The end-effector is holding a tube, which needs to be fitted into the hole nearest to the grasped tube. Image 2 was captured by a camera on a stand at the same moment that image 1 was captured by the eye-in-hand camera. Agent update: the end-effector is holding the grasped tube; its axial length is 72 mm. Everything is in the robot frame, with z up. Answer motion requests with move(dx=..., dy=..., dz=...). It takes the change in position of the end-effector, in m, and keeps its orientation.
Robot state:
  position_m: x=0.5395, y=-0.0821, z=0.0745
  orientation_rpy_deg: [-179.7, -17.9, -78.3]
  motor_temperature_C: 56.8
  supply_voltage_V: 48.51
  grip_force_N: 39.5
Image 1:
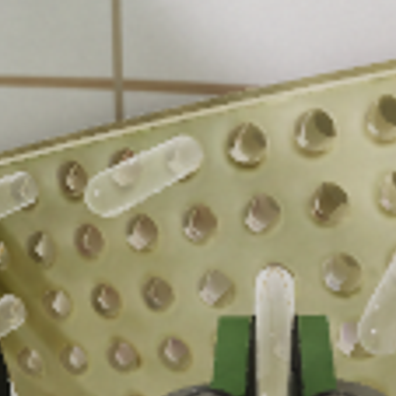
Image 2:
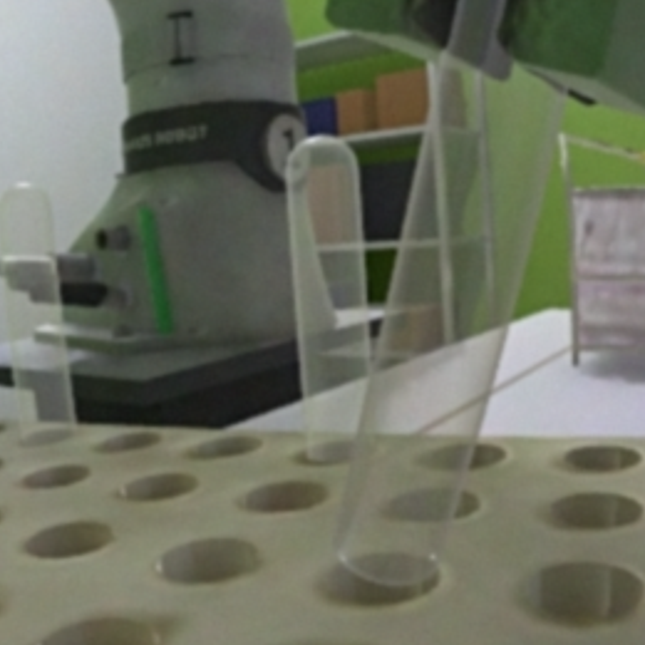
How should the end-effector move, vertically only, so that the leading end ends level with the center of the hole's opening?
move(dx=0.0000, dy=0.0000, dz=-0.0027)
